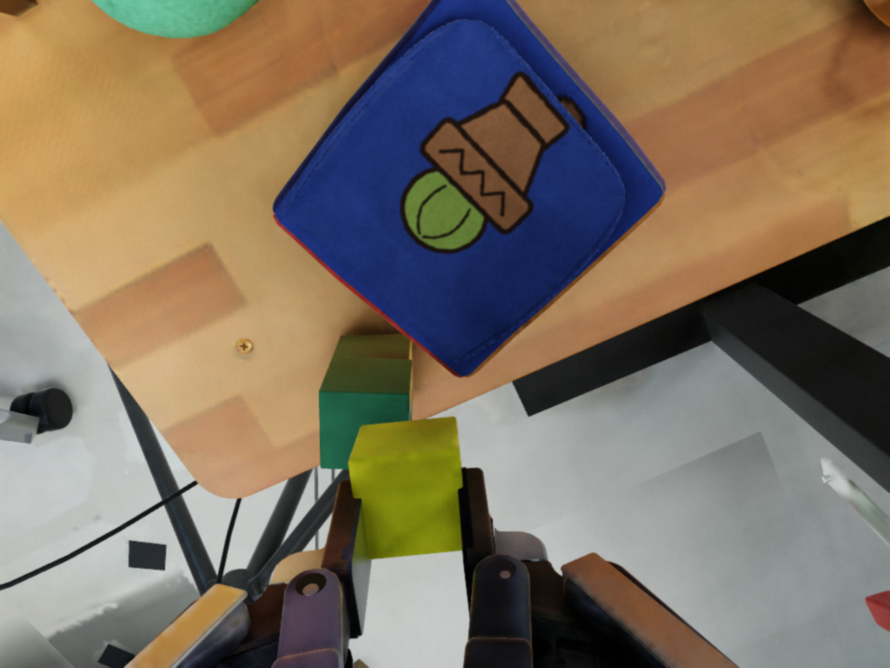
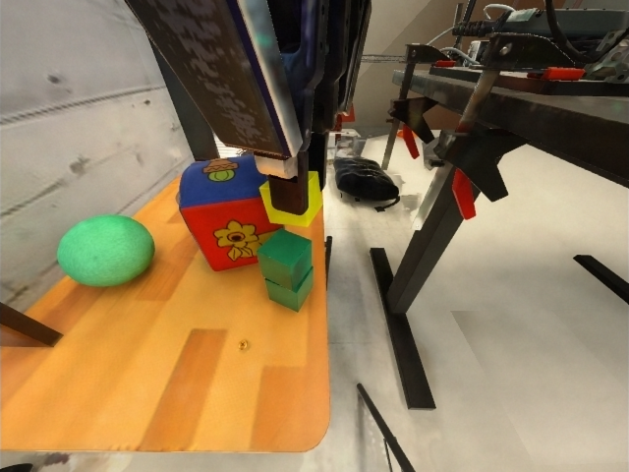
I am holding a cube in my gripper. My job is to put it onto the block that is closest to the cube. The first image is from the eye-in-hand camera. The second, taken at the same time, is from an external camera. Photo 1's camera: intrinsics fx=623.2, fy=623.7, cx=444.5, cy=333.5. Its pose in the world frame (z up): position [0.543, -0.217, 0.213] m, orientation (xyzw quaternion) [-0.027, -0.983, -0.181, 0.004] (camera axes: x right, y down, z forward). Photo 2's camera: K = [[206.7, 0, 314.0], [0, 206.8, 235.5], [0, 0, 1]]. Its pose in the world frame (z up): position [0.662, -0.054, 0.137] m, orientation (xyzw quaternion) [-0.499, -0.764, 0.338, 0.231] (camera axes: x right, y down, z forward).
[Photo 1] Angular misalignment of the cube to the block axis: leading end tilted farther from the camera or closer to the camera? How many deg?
9° farther
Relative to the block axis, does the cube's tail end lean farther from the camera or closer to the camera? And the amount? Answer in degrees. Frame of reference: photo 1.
9° closer
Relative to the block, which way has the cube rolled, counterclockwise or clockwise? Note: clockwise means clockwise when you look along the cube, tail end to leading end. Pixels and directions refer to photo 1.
counterclockwise
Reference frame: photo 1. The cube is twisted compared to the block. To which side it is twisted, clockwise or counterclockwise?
Counterclockwise
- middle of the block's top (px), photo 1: x=363, y=432
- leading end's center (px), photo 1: x=413, y=464
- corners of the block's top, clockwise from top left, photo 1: x=318, y=390, x=410, y=394, x=407, y=472, x=319, y=469
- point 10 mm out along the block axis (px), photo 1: x=360, y=448
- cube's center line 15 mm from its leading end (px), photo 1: x=412, y=486
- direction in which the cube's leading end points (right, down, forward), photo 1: [-0.02, -0.21, 0.98]
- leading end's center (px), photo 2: x=297, y=214
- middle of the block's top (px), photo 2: x=284, y=245
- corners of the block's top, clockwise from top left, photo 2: x=255, y=250, x=280, y=227, x=312, y=240, x=289, y=266
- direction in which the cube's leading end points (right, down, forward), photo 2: [0.12, 0.79, 0.61]
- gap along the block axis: 0.0172 m
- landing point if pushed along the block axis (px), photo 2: x=298, y=232
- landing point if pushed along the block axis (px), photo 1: x=415, y=436
